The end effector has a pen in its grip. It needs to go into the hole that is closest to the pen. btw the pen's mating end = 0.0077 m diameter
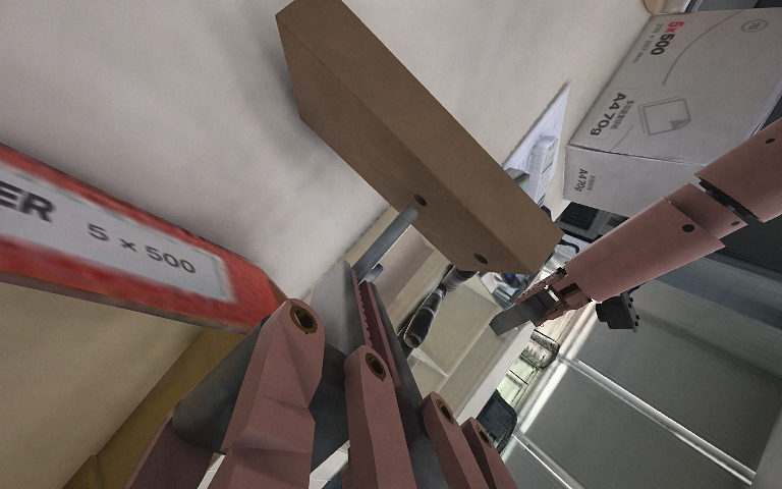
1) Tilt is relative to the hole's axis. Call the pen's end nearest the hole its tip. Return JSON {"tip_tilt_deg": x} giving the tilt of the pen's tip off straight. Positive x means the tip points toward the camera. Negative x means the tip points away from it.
{"tip_tilt_deg": 5}
